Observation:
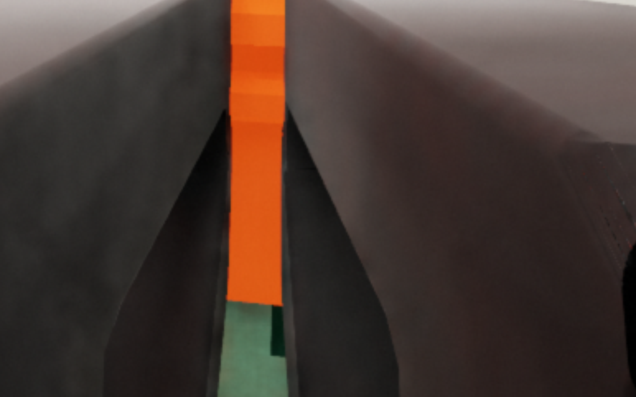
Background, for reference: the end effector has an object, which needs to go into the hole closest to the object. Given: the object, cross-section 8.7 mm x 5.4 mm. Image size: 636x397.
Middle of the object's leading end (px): [257, 297]
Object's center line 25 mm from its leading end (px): [261, 34]
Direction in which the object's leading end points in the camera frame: [0.04, 0.90, 0.43]
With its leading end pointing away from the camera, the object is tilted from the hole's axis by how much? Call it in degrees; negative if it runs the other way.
+1
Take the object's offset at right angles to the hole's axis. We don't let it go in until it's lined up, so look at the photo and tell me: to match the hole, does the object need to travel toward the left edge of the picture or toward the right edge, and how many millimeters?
Toward the right edge, 5.5 mm
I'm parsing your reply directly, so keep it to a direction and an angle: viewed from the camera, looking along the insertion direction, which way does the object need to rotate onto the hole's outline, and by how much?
counterclockwise 6°
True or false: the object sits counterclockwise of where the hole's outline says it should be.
False.
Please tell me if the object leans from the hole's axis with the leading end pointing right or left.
Right
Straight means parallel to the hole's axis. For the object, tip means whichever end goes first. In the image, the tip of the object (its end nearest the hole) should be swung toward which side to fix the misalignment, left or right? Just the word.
left
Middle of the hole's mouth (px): [318, 320]
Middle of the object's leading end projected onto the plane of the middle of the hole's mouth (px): [255, 315]
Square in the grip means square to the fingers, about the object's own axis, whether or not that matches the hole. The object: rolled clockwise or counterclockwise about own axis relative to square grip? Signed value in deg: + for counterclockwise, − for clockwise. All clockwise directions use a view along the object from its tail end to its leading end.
-7
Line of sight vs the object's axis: 55°
